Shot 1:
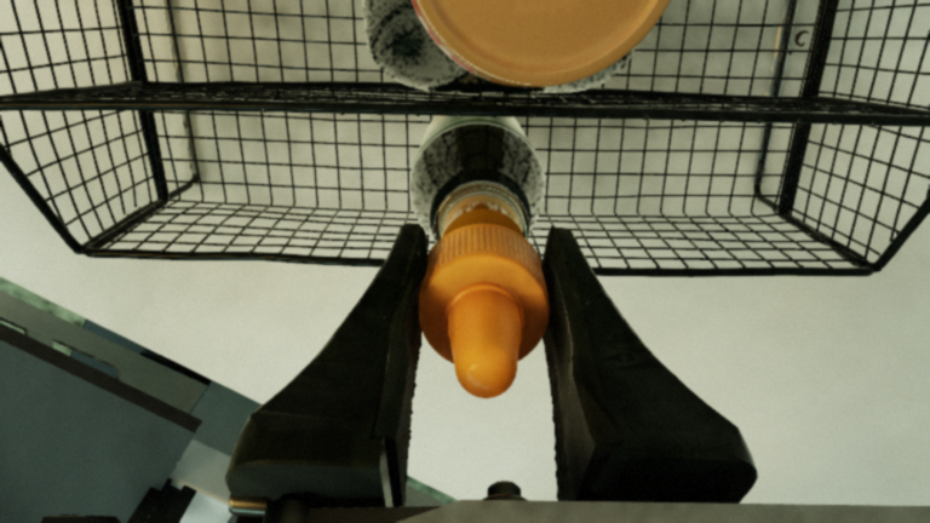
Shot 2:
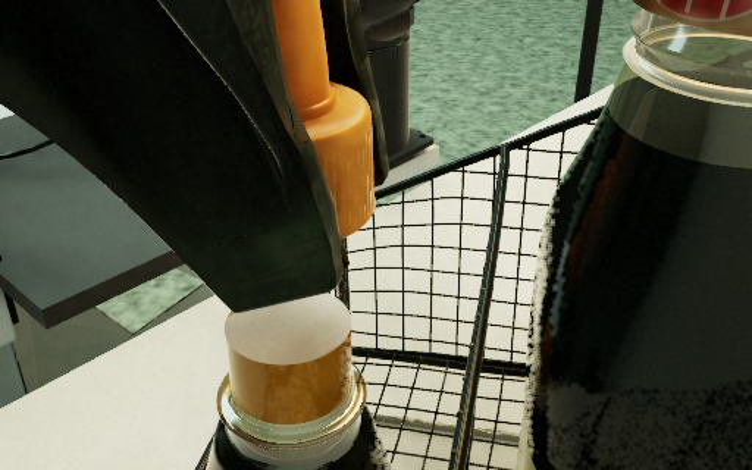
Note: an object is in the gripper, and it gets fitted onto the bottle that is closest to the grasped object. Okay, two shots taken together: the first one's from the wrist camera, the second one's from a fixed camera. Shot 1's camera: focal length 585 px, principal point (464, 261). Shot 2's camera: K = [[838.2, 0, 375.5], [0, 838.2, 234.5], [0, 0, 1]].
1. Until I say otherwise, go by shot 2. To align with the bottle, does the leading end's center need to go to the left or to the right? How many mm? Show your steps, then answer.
Leading end at (289, 206), bottle at (288, 323)
Gap along the axis ≈ 26.6 mm
Pushed straight on, it lands at (296, 320)
Its miss has a component of 8.6 px to the right
Scale that way ≈ 5.0 px/mm
Offset = 8.6 / 5.0 = 1.7 mm
So: left, 1.7 mm
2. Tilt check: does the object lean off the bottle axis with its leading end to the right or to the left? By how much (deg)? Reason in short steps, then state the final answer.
Leading end at (289, 206)
30 mm back along its center line: (280, 48)
If it were straight, that would be at (280, 49)
The difference has a component of 0.4 px to the right
At about 6.05 px/mm, that's 0.4 / 6.05 = 0.1 mm
Its rear end leans asin(0.1 / 30) = 0° that way
So: 0°
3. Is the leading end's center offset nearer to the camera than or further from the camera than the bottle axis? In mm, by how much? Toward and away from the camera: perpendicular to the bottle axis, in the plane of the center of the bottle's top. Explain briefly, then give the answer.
Shot 2: leading end at (289, 206), bottle at (288, 323)
Shot 1: leading end at (482, 281), bottle at (483, 249)
Let g be the gap along the axis, d the offset away from shot 2's camera, and s the offset to the right in shot 2
s ≈ 1.7 mm
In shot 2 it looks 21.4 mm out along the axis: 0.79 g + 0.61 d = 21.4
In shot 1 it looks -0.9 mm across the axis (right is positive): -0.98 d - 0.21 s = -0.9
Solving: g = 26.7 mm, d = 0.6 mm
So: further, 0.6 mm
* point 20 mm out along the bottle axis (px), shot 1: (485, 276)
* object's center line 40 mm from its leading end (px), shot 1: (487, 365)
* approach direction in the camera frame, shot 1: [-0.01, -0.38, 0.93]
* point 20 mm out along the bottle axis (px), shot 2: (282, 238)
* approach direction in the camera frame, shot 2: [0.00, 0.85, 0.53]
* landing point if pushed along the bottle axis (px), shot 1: (479, 244)
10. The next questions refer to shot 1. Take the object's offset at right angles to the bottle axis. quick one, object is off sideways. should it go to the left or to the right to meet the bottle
to the right
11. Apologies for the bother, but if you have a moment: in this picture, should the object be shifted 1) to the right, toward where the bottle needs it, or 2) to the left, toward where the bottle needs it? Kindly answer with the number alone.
1
